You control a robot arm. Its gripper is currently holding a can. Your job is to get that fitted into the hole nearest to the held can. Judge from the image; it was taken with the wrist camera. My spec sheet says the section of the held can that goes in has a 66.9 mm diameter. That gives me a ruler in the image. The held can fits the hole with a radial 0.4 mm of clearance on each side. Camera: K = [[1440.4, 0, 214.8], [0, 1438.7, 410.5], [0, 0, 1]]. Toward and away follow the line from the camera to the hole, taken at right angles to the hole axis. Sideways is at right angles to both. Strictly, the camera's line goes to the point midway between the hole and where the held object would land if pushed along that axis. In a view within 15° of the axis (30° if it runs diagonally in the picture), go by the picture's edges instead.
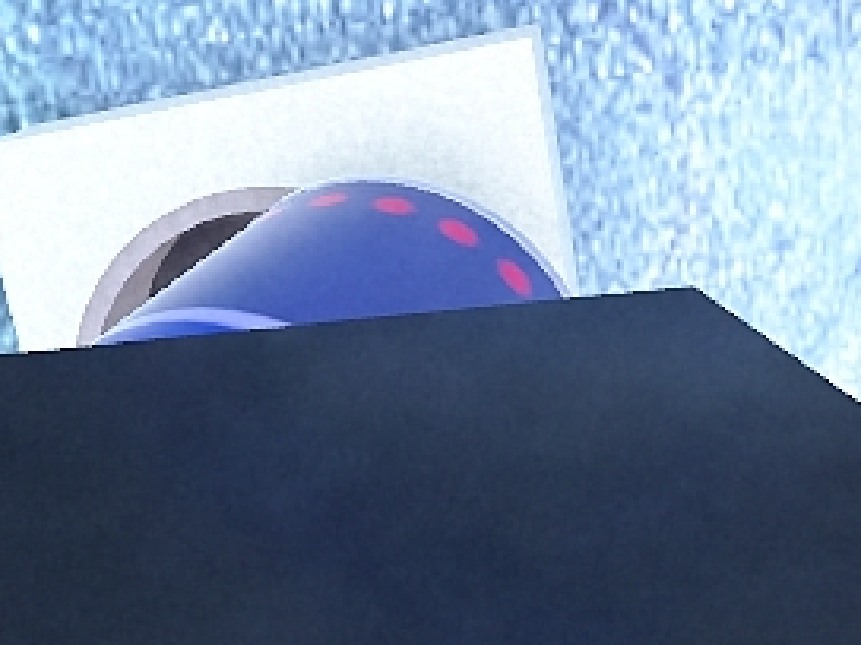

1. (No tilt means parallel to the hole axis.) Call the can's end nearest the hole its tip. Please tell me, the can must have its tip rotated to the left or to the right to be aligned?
To the left.
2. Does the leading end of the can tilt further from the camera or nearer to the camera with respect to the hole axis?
nearer
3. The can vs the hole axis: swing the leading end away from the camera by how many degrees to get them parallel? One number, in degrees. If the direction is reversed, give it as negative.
+14
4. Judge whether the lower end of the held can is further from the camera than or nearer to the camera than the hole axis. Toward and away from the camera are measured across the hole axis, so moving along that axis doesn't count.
nearer
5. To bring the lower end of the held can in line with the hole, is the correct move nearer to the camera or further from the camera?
further
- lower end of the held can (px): [394, 371]
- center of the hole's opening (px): [275, 399]
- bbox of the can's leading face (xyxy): [212, 173, 601, 549]
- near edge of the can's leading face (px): [489, 206]
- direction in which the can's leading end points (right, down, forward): [0.46, -0.43, 0.78]
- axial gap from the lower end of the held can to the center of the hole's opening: 13.6 mm
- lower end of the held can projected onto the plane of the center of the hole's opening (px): [405, 348]
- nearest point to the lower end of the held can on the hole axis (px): [257, 424]
